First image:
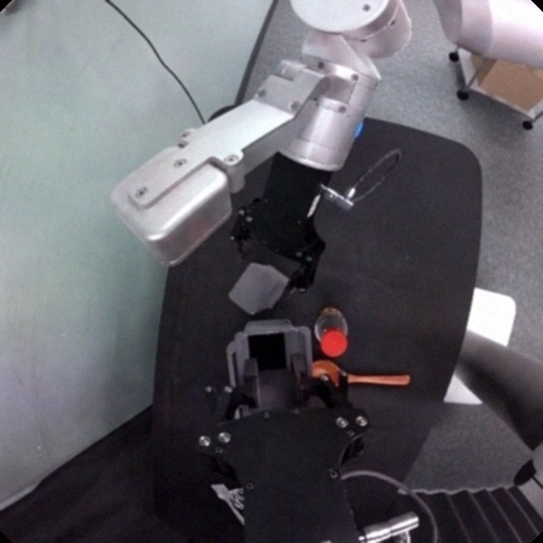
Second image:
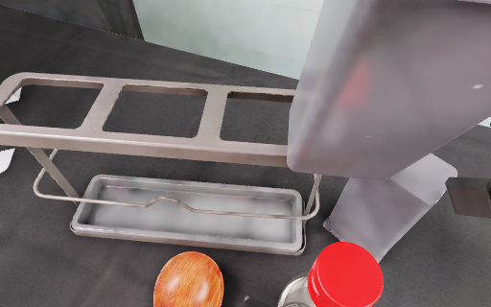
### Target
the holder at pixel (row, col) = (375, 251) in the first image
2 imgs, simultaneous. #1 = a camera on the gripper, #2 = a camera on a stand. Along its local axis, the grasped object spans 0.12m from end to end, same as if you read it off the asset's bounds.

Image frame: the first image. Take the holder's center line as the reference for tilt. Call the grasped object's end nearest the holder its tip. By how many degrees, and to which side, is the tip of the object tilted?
15.1° to the left
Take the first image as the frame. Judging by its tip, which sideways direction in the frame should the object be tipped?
Right
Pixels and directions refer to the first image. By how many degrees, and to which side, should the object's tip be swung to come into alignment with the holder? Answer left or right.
15.1 degrees, right
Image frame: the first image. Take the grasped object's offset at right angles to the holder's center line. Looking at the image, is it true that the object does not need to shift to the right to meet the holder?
Yes
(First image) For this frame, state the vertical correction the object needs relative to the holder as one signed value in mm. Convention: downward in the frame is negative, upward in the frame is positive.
-41.5 mm
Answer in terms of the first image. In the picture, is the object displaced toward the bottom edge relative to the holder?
No
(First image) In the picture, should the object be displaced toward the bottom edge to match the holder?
Yes
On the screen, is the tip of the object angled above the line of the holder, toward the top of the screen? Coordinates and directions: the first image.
No
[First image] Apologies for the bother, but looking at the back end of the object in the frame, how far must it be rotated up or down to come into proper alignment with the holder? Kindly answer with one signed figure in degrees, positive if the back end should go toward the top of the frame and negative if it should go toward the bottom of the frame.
-4.7°
